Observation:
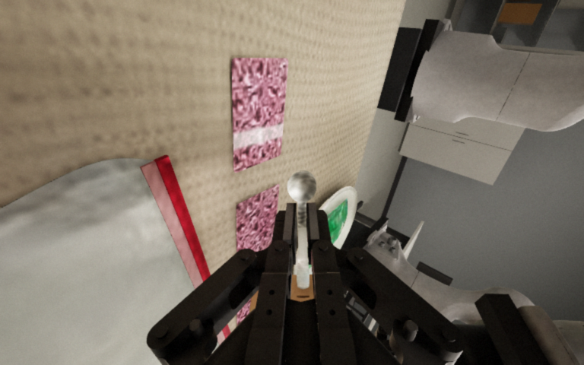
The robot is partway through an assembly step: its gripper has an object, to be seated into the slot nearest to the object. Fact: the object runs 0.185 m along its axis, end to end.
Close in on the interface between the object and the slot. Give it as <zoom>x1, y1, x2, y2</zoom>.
<zoom>250, 210, 350, 310</zoom>
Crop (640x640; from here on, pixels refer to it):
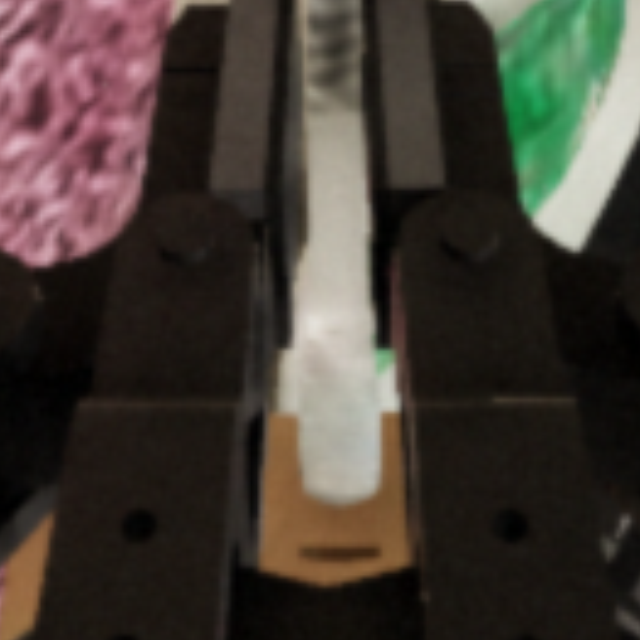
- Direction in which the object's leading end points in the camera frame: [0.04, 0.67, 0.74]
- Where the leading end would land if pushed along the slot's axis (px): [342, 532]
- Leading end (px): [340, 501]

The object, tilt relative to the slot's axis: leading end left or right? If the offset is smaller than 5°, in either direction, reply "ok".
ok
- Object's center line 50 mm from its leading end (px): [339, 379]

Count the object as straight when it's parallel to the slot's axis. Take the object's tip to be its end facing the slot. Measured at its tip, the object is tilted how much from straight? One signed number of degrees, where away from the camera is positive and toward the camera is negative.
+7°
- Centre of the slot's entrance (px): [339, 554]

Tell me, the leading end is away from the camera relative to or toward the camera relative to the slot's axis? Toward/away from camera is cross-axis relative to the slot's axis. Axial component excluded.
Away

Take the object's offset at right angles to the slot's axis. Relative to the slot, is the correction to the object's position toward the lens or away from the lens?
Toward the lens
